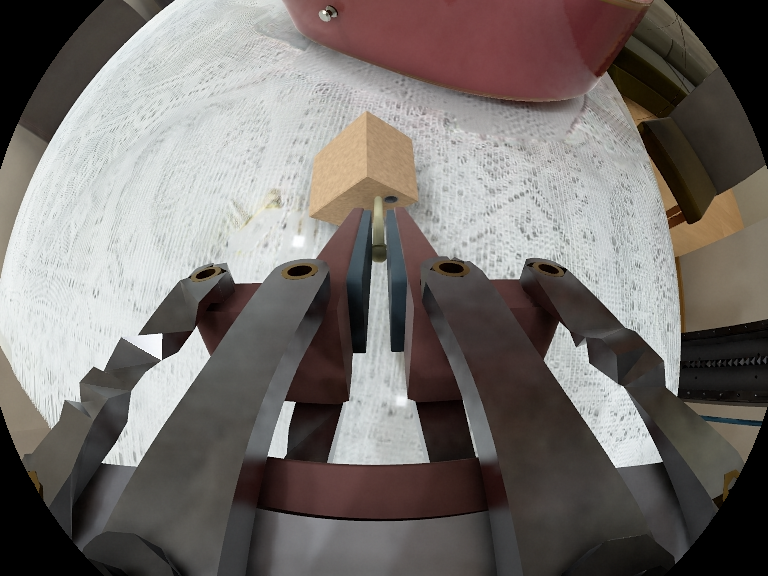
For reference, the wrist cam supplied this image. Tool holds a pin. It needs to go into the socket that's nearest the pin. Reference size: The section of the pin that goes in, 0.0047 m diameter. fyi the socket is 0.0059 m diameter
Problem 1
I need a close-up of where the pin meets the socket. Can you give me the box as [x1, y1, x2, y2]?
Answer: [300, 160, 410, 270]
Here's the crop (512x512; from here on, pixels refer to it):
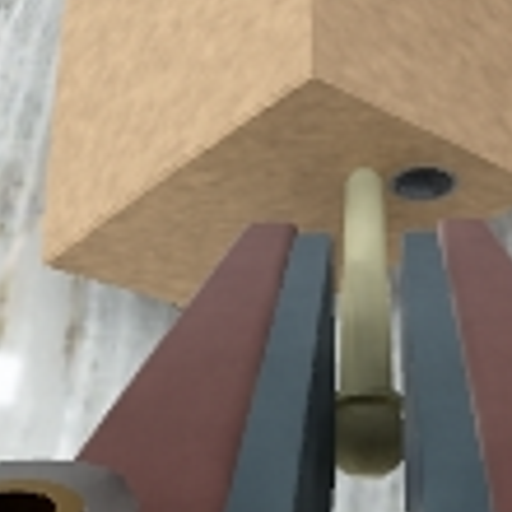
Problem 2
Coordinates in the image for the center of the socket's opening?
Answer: [423, 184]
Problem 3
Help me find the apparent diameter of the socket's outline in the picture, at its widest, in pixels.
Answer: 61 px
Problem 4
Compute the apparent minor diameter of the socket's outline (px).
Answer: 30 px
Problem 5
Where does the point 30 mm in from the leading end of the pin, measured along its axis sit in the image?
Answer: [367, 475]
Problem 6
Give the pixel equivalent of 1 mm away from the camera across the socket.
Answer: 5.1
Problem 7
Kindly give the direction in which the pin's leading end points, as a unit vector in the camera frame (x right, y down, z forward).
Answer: [-0.02, -0.98, 0.22]
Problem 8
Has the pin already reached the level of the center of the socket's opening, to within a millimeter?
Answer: Yes
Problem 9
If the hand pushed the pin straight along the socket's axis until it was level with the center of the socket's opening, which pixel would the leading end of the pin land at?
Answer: [364, 172]
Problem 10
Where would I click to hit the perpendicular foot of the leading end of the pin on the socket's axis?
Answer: [423, 186]
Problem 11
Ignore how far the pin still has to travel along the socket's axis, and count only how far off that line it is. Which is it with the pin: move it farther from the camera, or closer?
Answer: Move it farther from the camera, 2.7 mm.
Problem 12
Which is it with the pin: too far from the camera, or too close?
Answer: Too close to the camera, 2.7 mm.
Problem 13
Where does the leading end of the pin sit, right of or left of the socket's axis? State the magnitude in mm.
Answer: Left, 5.6 mm
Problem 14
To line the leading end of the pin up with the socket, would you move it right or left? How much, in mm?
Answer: Right, 5.6 mm
